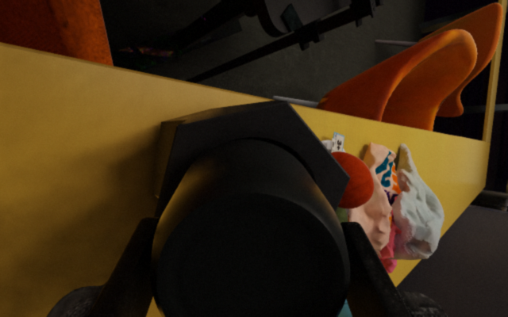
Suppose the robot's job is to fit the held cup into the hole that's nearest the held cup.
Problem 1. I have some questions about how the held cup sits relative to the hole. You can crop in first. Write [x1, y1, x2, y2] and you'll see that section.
[110, 17, 410, 317]
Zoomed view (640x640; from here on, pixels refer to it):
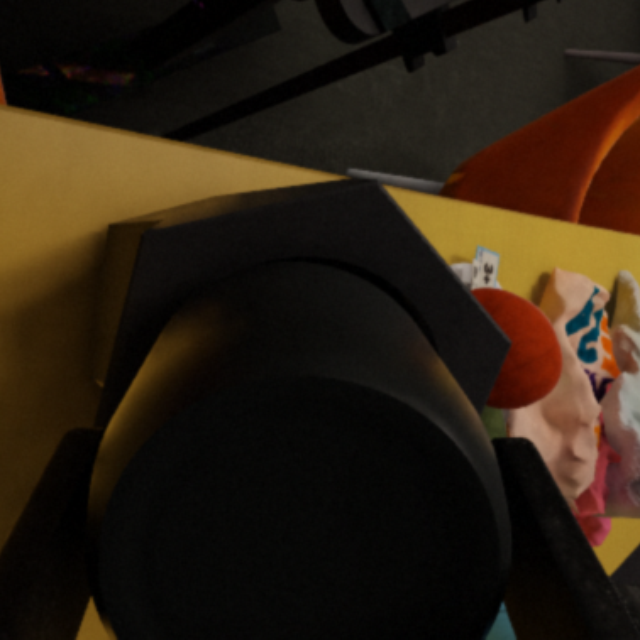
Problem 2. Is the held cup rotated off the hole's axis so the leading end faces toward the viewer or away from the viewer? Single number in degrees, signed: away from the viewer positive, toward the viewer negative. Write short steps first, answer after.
If it were straight, the held cup would be seen about 27° from end-on
It's seen about 18° from end-on
Its tail end leans 27 - 18 = 9° toward the viewer, so its leading end points away from the viewer
So: 9
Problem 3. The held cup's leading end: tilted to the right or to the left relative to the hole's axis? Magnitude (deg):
3° right
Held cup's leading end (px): (293, 407)
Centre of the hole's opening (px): (305, 393)
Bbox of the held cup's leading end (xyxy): [143, 261, 441, 543]
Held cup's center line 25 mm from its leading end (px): (294, 442)
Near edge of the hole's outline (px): (277, 255)
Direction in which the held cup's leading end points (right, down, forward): [-0.03, -0.11, 0.99]
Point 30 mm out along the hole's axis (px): (318, 448)
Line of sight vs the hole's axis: 26°
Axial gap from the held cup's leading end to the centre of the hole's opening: 8.8 mm
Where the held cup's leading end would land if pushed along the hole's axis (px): (291, 393)
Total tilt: 10°
